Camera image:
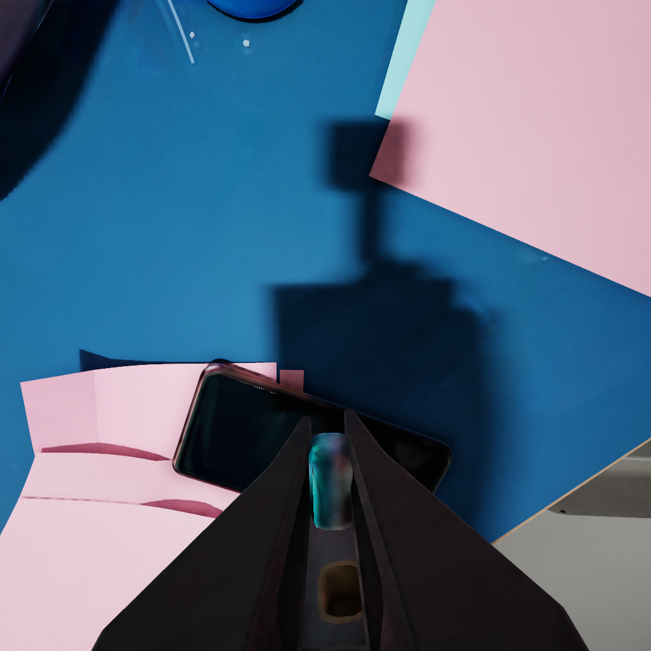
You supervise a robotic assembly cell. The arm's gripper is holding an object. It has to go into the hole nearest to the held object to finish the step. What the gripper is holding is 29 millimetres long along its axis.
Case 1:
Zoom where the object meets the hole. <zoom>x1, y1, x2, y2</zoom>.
<zoom>220, 361, 510, 651</zoom>
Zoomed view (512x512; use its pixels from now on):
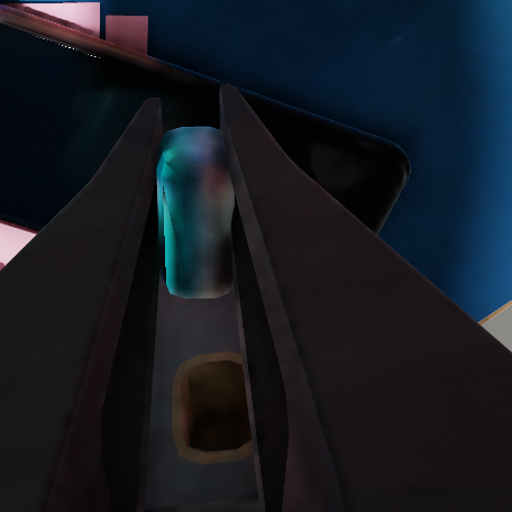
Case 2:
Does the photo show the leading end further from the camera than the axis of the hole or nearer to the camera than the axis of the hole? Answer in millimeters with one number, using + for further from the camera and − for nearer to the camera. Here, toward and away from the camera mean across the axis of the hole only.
-0.1
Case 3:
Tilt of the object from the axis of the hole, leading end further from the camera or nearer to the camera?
Nearer
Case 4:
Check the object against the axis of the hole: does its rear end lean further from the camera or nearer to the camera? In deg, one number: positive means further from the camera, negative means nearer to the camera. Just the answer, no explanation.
7
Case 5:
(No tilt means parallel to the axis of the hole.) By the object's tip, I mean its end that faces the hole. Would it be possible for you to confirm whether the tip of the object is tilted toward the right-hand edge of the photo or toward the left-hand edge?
It is tilted toward the left-hand edge.
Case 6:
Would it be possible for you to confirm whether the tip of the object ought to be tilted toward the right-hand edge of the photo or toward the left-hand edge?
It ought to be tilted toward the right-hand edge.
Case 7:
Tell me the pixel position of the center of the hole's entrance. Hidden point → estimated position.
(216, 402)
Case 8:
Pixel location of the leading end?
(198, 276)
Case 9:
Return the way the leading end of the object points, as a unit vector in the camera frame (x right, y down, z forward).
[0.03, 1.00, 0.08]
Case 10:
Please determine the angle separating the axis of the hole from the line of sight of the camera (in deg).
34
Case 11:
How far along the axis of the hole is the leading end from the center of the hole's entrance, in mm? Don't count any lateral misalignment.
32.0 mm
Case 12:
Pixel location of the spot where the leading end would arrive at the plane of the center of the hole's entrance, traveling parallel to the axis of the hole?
(217, 403)
